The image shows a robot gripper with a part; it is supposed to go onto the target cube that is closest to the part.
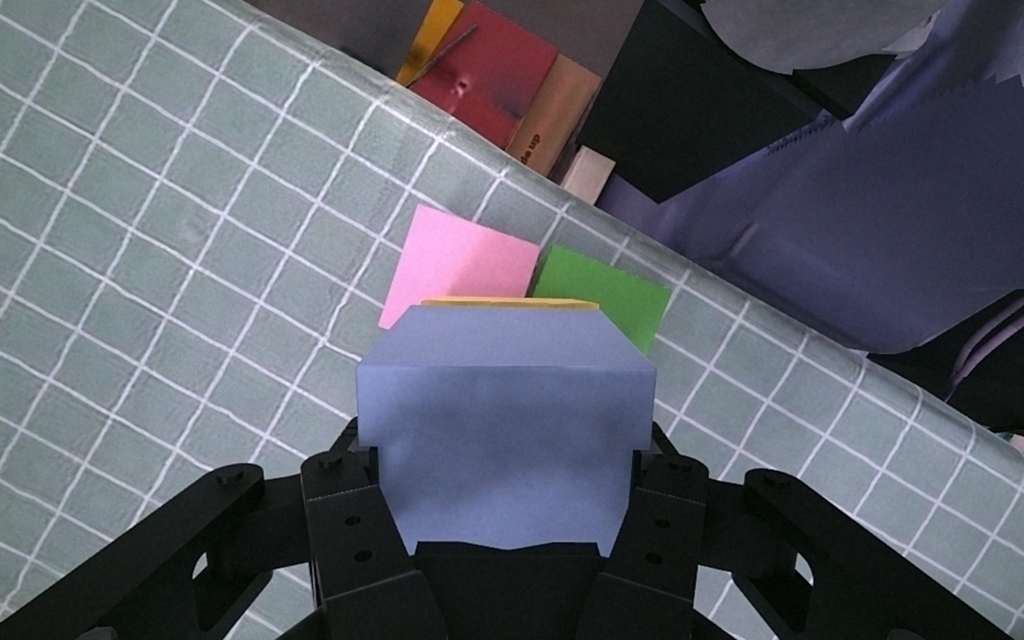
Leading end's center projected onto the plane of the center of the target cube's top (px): (504, 391)
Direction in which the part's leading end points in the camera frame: [-0.02, -0.23, 0.97]

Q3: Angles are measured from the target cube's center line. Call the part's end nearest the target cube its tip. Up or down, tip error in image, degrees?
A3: Up 10°

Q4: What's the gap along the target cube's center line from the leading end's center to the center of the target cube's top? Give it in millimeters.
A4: Hard to tell when looking along the axis: roughly 0 to 15 mm. A side view would help.
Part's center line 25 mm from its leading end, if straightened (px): (504, 412)
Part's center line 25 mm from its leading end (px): (504, 424)

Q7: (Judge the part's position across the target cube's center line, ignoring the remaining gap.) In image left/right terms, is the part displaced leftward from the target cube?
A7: Yes
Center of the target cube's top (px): (508, 390)
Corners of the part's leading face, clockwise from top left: (410, 303), (601, 308), (590, 479), (413, 477)
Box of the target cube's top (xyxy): [418, 299, 599, 478]
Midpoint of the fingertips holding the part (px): (504, 429)

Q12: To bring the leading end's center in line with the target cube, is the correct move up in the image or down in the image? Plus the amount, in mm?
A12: 0 mm

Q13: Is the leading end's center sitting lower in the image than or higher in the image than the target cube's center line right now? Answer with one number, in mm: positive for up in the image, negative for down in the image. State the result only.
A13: 0
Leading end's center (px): (504, 395)
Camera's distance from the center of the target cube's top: 19.8 cm
